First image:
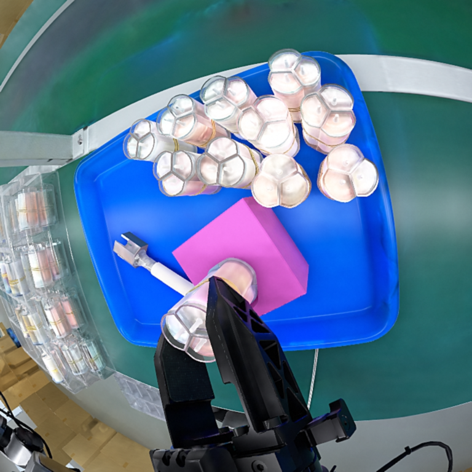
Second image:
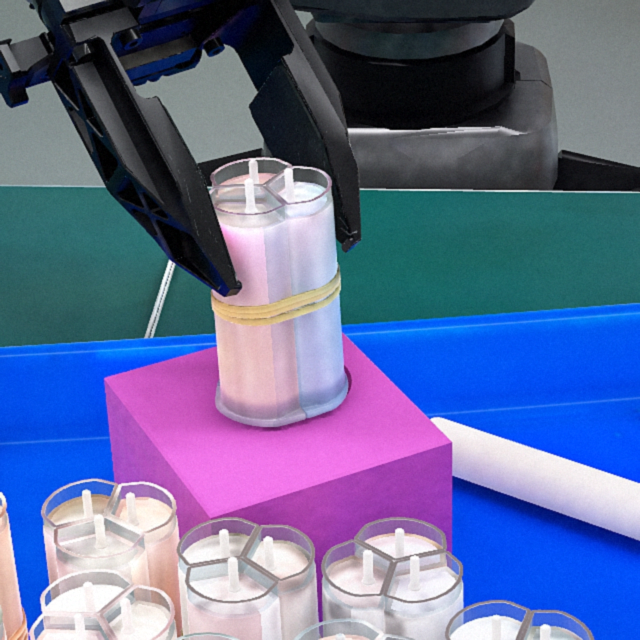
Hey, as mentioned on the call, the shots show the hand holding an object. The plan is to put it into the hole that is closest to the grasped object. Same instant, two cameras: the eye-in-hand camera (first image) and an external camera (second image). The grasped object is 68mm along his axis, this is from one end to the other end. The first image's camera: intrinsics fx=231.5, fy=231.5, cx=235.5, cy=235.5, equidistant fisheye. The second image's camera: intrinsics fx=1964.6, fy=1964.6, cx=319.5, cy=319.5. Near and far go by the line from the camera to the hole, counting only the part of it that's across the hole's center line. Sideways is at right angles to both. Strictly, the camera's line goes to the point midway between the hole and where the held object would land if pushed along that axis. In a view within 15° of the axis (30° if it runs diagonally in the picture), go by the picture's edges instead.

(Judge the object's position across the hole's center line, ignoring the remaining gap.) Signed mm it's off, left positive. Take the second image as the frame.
0.9 mm
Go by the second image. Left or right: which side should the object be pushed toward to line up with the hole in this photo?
right
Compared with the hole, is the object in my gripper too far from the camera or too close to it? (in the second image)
It's too close to the camera.
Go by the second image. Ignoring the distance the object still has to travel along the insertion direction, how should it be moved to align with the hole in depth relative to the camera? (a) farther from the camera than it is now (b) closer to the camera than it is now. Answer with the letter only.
a
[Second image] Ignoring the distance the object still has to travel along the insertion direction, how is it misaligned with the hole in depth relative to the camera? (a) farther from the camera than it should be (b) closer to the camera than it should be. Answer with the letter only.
b
